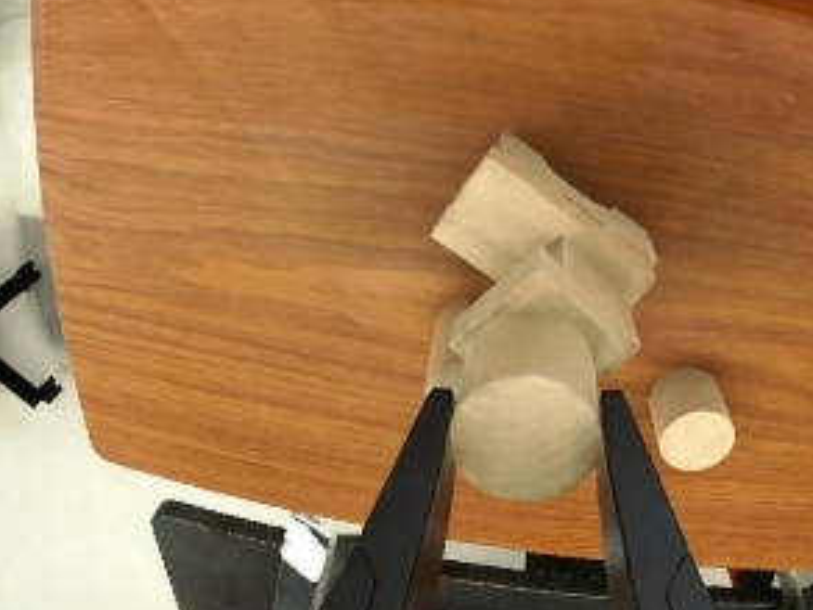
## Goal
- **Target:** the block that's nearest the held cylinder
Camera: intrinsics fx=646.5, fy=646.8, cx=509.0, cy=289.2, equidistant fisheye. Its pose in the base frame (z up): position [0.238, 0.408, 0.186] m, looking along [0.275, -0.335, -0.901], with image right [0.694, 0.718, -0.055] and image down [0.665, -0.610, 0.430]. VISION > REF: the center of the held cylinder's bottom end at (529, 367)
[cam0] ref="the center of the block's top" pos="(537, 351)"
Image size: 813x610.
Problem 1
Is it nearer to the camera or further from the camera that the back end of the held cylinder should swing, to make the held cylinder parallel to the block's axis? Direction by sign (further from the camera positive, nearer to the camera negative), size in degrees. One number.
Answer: +4

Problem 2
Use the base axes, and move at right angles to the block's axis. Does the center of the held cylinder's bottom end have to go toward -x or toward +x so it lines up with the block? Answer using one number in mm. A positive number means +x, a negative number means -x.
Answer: -1.0

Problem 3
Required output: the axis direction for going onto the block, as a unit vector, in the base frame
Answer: [0.00, 0.00, -1.00]

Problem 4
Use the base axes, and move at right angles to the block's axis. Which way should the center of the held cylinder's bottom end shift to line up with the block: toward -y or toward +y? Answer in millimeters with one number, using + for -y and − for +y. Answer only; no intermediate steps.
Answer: -3.1

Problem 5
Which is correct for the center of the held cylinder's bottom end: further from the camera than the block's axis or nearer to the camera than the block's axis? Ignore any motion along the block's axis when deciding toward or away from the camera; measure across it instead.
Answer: Further

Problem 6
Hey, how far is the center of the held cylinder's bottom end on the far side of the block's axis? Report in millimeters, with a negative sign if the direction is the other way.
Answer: +2.9

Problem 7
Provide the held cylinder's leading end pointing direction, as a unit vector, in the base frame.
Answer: [0.05, -0.06, -1.00]

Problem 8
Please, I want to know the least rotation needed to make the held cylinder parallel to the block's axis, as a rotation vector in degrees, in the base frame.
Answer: [3, 3, 0]
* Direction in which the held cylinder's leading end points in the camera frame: [0.05, -0.36, 0.93]
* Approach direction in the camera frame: [0.05, -0.43, 0.90]
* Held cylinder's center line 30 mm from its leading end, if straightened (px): (525, 452)
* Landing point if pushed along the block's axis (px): (530, 362)
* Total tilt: 4 degrees
